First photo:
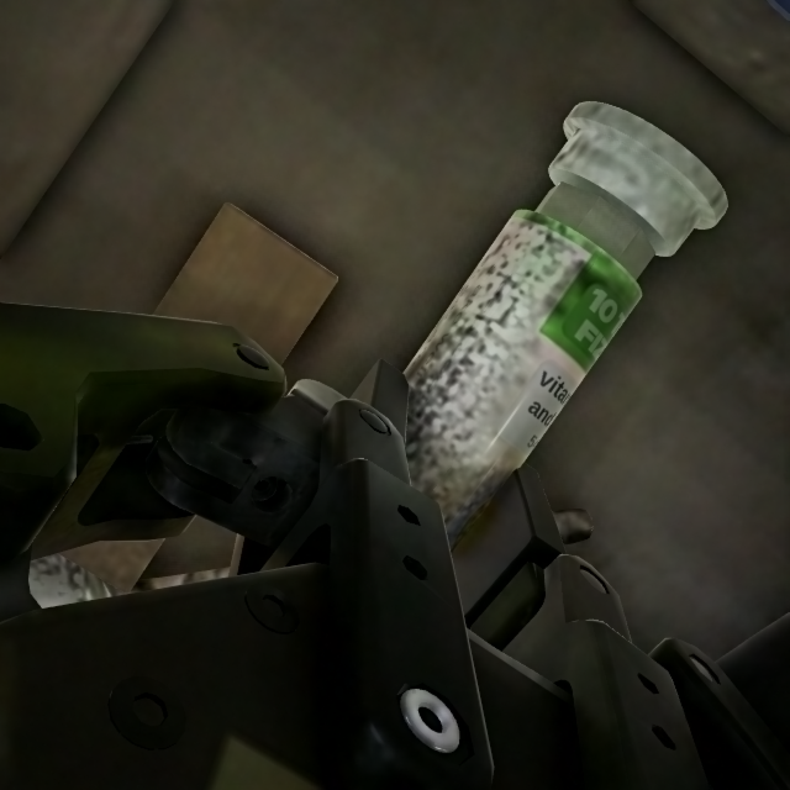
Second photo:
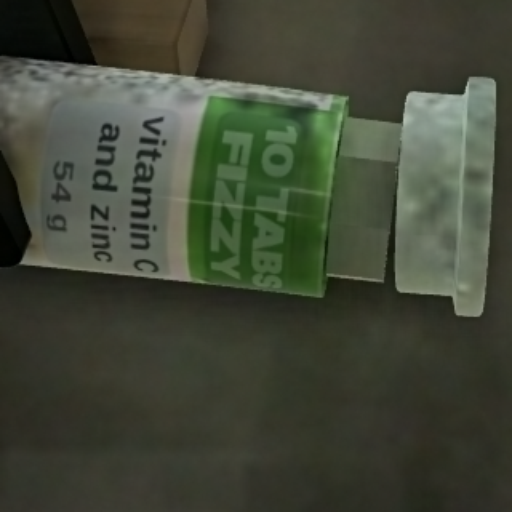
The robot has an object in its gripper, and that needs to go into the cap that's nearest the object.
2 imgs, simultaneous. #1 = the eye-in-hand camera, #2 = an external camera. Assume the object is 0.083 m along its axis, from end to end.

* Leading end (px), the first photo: (601, 220)
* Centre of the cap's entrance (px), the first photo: (609, 212)
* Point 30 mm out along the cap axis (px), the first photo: (513, 341)
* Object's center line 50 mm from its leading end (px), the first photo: (449, 432)
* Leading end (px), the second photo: (393, 204)
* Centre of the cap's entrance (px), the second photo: (403, 192)
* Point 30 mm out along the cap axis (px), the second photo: (192, 181)
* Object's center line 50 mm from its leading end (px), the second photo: (37, 163)
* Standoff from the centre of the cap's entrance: 2 mm
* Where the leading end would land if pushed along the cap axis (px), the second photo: (403, 205)
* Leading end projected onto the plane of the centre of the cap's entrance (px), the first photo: (606, 213)
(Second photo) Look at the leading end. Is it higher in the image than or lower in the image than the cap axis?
Lower
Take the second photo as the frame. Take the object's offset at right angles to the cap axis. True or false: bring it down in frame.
False
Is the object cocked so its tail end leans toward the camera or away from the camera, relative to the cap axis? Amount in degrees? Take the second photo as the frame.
Toward, 3°
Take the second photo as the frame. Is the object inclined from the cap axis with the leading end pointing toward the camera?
No
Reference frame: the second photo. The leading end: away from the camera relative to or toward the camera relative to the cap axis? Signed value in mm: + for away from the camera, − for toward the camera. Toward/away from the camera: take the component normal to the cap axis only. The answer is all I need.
1
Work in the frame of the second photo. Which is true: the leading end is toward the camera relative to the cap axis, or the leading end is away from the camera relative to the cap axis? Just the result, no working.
Away
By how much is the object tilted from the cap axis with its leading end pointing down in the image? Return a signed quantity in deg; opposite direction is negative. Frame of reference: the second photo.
4
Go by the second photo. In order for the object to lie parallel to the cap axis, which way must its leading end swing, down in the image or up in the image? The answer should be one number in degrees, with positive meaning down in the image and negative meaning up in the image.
-4
